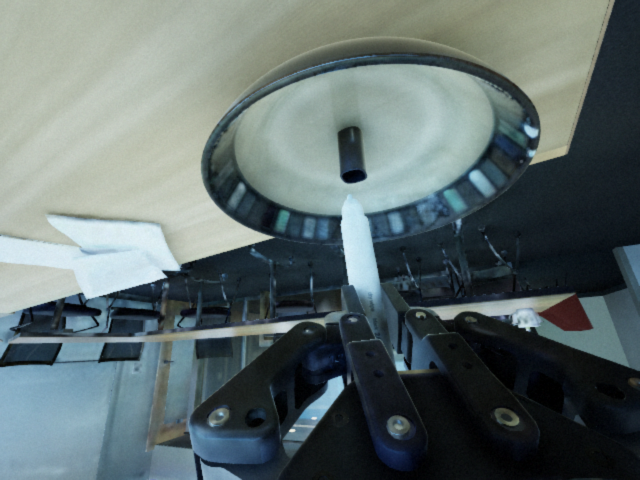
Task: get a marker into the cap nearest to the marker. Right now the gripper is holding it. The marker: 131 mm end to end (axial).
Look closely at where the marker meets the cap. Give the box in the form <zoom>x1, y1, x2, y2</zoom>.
<zoom>310, 130, 410, 230</zoom>
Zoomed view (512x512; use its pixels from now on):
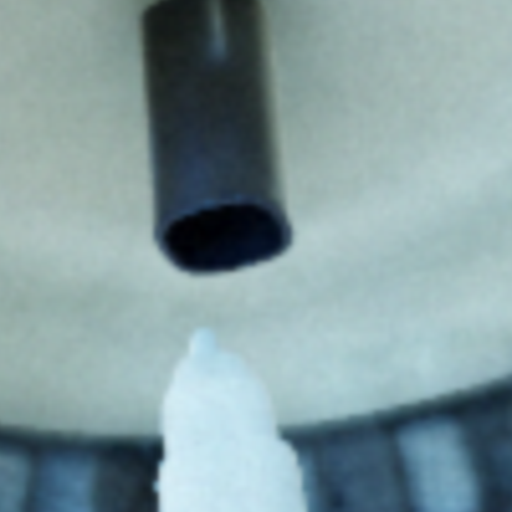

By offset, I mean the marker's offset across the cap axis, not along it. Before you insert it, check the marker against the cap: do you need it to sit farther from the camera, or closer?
Closer

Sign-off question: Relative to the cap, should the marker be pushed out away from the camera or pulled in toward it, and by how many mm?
In toward the camera, 10.8 mm

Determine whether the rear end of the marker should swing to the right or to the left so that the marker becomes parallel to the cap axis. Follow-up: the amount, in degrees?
Left, 3°

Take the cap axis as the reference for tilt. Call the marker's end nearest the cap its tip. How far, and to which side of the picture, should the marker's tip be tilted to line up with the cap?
3° to the right

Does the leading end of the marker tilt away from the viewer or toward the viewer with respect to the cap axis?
Away

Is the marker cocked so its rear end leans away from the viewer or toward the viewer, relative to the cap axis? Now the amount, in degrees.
Toward, 12°

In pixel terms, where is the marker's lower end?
(202, 333)

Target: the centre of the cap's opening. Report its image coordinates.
(224, 237)

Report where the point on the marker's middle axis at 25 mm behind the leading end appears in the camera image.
(226, 478)

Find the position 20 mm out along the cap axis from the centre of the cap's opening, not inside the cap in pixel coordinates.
(237, 370)

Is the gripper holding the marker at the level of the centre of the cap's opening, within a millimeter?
No

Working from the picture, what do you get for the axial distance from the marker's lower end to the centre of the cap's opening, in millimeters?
8.3 mm

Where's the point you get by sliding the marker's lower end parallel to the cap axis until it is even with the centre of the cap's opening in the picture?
(198, 281)
